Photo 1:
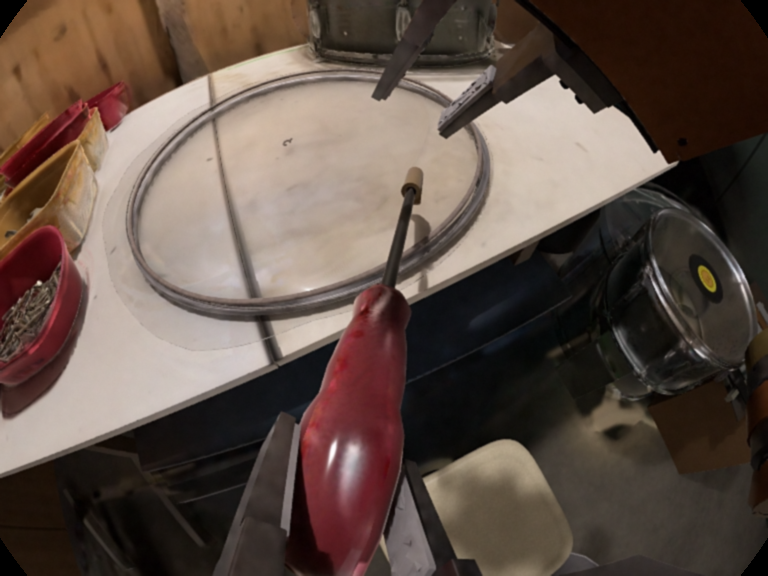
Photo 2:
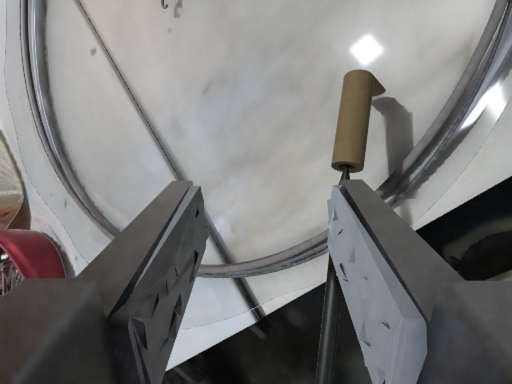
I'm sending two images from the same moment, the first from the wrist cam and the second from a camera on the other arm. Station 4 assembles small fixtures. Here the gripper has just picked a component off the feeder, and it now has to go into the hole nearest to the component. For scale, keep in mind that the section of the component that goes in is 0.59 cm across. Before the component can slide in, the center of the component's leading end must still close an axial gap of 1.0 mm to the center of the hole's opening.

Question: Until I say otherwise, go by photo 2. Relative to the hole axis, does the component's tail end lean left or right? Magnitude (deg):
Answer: right, 1 deg
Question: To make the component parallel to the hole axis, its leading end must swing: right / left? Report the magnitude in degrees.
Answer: right, 1 deg
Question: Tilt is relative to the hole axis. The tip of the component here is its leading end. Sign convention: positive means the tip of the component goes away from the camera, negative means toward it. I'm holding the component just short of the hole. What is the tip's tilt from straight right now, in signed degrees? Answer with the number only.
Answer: -8
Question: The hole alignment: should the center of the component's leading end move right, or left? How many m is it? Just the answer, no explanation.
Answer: right, 0.0002 m
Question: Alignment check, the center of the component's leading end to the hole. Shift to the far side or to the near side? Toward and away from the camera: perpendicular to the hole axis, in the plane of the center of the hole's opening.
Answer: far side
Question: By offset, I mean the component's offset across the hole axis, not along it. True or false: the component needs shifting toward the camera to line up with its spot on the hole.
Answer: False
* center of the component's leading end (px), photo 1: [411, 189]
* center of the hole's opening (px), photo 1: [410, 191]
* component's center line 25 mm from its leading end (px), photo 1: [406, 209]
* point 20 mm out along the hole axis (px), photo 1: [407, 203]
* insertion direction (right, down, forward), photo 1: [0.16, -0.59, 0.79]
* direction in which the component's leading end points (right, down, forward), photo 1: [0.18, -0.70, 0.69]
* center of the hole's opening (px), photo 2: [347, 167]
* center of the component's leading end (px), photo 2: [346, 168]
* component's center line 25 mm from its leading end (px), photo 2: [339, 233]
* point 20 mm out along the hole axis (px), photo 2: [340, 217]
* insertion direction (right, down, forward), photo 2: [0.19, -0.95, 0.25]
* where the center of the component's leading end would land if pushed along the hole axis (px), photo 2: [346, 165]
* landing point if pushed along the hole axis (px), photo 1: [411, 189]
